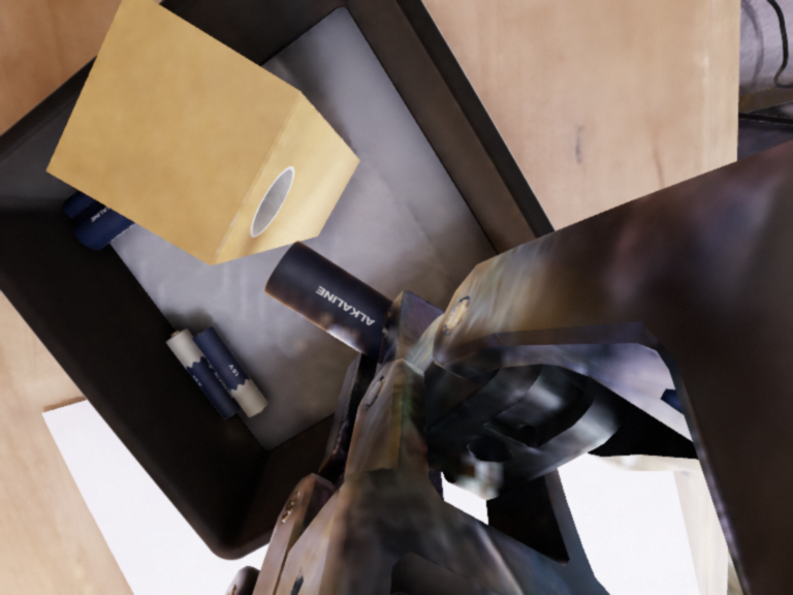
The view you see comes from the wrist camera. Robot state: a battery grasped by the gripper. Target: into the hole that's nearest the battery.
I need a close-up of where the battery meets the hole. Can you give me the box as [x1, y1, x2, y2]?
[200, 120, 460, 380]
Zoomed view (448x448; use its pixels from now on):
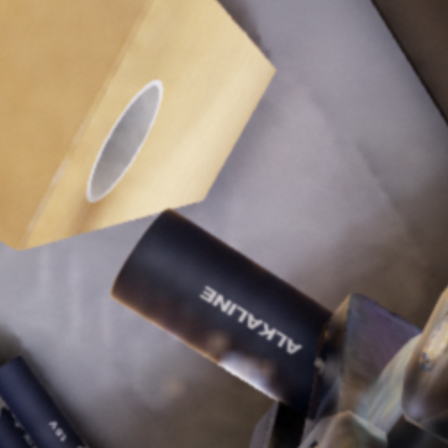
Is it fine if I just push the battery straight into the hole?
Not yet. Tilt the battery's tail end 2 deg up in the image and 2 deg toward the camera, pivoting on its leading end. Move the battery 11.4 mm up in the image and 0.9 mm toward the camera. Then guide it straight in.
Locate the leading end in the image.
(139, 251)
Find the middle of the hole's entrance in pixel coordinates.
(125, 142)
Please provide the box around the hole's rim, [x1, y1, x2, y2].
[90, 85, 159, 197]
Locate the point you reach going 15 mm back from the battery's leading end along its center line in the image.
(236, 312)
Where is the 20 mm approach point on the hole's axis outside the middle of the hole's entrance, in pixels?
(260, 221)
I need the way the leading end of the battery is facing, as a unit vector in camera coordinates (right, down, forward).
[-0.84, -0.54, -0.11]
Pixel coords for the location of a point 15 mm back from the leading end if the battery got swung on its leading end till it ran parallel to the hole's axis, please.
(238, 309)
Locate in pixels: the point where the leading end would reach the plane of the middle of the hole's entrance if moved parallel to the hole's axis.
(82, 218)
